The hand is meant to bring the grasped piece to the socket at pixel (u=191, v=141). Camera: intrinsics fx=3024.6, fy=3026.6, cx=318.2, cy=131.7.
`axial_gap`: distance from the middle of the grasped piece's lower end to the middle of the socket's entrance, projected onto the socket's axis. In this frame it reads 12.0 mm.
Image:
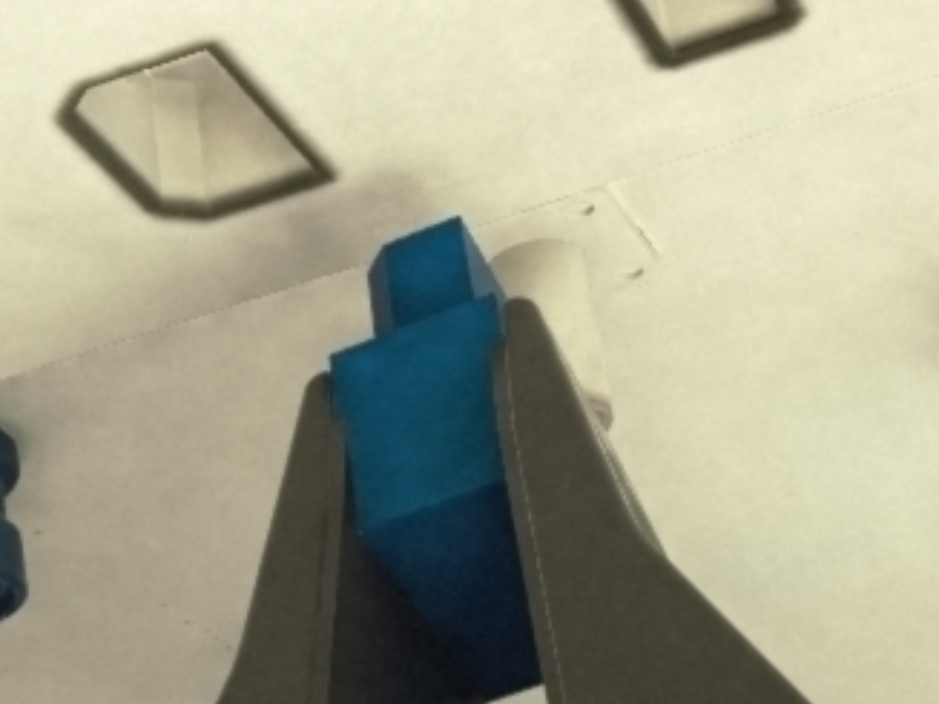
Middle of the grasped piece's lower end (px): (451, 308)
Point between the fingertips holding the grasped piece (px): (463, 396)
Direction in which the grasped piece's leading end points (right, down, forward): [-0.09, -0.67, 0.74]
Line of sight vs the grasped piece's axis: 46 degrees
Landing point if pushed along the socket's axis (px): (425, 166)
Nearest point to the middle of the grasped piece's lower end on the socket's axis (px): (211, 287)
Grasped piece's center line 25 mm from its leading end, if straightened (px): (510, 631)

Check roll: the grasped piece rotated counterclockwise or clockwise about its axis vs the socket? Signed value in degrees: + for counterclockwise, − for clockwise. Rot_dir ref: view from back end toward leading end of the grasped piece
-1

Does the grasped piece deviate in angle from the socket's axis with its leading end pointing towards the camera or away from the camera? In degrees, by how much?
Away, 15 degrees

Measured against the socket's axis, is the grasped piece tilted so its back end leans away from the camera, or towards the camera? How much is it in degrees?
Towards, 15 degrees

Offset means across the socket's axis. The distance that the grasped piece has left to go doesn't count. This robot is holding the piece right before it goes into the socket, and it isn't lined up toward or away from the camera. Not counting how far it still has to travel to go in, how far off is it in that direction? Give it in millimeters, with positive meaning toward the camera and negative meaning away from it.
-8 mm

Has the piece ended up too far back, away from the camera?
Yes

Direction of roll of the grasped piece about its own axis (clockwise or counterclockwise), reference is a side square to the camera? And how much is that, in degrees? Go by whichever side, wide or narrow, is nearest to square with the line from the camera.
Counterclockwise, 15 degrees
